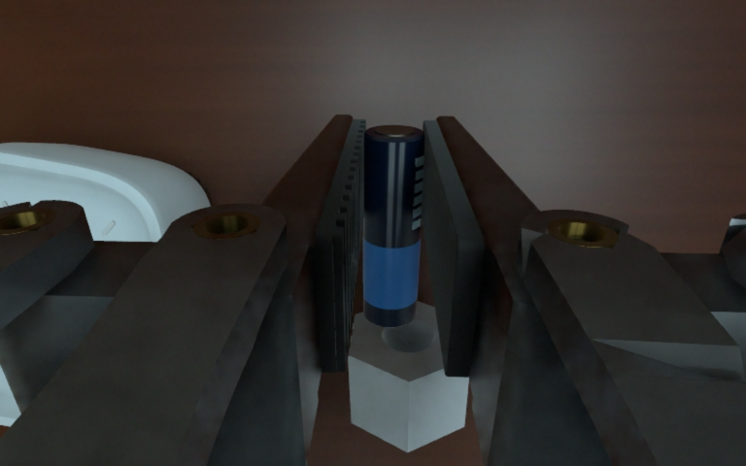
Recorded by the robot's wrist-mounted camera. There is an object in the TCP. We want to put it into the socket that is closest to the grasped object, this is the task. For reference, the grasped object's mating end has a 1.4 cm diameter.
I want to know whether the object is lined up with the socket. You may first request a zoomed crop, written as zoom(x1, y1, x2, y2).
zoom(250, 120, 580, 450)
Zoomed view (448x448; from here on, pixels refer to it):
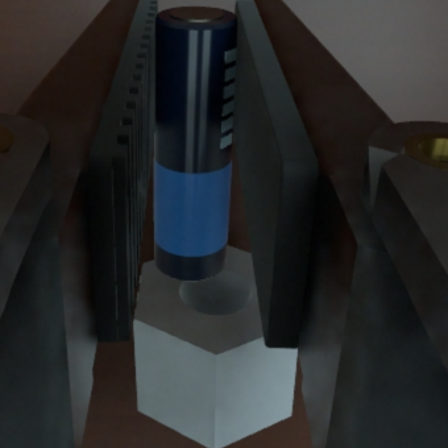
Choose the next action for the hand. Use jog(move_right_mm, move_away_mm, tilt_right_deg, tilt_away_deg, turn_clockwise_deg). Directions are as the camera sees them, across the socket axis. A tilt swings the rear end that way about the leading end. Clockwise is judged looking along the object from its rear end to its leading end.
jog(5.3, 6.0, -1, -1, 0)
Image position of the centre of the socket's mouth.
(215, 291)
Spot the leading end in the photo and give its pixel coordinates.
(189, 267)
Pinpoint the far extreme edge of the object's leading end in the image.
(190, 248)
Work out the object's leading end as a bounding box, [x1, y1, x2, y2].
[156, 248, 222, 287]
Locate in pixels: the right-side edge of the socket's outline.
(252, 291)
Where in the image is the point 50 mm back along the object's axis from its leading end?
(196, 14)
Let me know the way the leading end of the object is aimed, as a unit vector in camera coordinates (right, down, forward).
[-0.01, 0.90, 0.43]
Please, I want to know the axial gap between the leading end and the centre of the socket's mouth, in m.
0.0104 m
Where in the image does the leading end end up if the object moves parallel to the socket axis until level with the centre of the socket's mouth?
(190, 309)
